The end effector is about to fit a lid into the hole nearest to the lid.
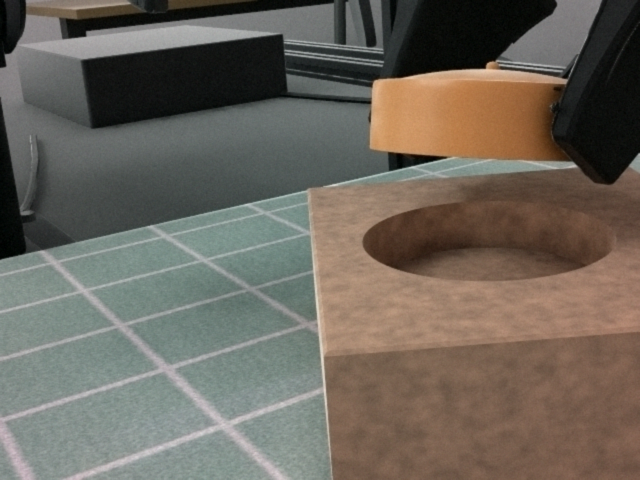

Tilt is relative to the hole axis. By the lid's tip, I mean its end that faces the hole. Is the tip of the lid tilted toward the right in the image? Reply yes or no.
no
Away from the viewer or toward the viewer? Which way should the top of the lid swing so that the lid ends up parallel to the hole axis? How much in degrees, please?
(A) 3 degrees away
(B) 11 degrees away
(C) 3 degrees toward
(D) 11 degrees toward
D
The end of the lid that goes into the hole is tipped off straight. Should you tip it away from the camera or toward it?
away
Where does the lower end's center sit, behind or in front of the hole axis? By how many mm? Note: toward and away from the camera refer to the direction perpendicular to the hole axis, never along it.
behind, 13.7 mm
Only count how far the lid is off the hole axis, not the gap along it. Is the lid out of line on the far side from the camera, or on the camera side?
On the far side from the camera, 13.7 mm.
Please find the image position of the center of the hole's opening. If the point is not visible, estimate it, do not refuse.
(486, 236)
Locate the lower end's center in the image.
(487, 153)
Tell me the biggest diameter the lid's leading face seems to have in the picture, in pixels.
241 px
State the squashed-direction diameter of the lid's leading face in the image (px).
10 px
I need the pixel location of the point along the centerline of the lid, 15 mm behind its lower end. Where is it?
(490, 95)
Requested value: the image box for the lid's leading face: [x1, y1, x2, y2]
[369, 147, 610, 161]
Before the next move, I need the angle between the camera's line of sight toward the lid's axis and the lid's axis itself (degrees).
88 degrees
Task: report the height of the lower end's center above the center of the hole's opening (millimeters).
18.1 mm
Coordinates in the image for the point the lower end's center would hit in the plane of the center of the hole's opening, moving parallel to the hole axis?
(487, 219)
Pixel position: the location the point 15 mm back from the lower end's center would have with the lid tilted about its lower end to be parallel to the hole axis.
(486, 96)
